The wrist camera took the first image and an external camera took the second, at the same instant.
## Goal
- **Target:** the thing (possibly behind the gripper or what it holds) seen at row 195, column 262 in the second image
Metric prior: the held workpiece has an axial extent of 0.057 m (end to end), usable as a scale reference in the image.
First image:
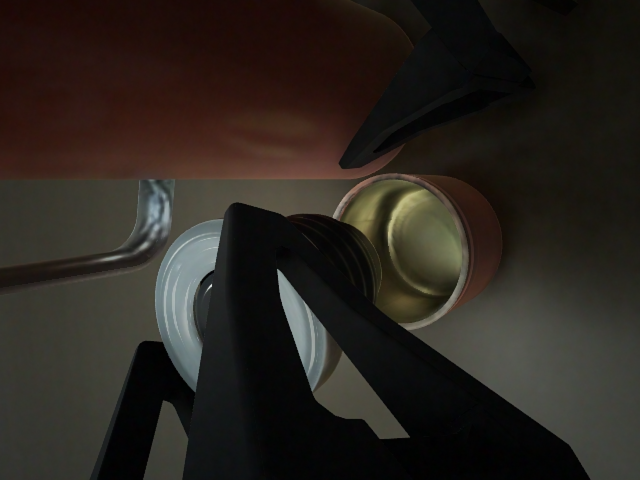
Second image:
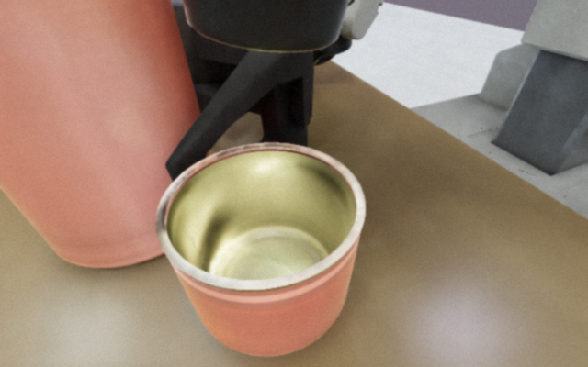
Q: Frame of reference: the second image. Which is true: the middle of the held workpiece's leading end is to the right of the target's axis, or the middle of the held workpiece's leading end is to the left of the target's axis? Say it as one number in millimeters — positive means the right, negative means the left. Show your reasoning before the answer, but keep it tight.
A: Leading end at [265, 28], target at [262, 195]
Gap along the axis ≈ 46.8 mm
Pushed straight in, it lands at [277, 189]
Its miss has a component of 15.0 px to the right
Scale that way ≈ 3.15 px/mm
Offset = 15.0 / 3.15 = 4.8 mm
=> +4.8
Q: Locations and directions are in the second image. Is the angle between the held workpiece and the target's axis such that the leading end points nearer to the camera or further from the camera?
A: further
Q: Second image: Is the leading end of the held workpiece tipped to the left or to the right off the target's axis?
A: left
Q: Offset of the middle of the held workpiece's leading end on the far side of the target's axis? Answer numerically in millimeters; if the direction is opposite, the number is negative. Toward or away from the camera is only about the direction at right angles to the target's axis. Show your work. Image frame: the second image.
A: The second image: leading end at [265, 28], target at [262, 195]
The first image: leading end at [337, 268], target at [391, 252]
Let g be the gap along the axis, d the offset away from the second image's camera, and s the offset to the right in the second image
s ≈ 4.8 mm
In the second image it looks 36.3 mm out along the axis: 0.75 g + 0.66 d - 0.02 s = 36.3
In the first image it looks 18.4 mm out along the axis: 0.49 g - 0.46 d - 0.74 s = 18.4
Solving: g = 46.7 mm, d = 2.0 mm
=> +2.0
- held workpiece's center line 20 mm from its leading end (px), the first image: [306, 284]
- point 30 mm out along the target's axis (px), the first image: [351, 262]
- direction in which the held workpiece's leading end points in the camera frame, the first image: [0.49, -0.20, 0.85]
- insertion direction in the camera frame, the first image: [0.58, -0.10, 0.81]
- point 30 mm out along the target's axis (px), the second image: [251, 106]
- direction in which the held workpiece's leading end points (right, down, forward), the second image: [-0.12, 0.74, 0.67]
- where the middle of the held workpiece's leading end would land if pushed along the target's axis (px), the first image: [403, 251]
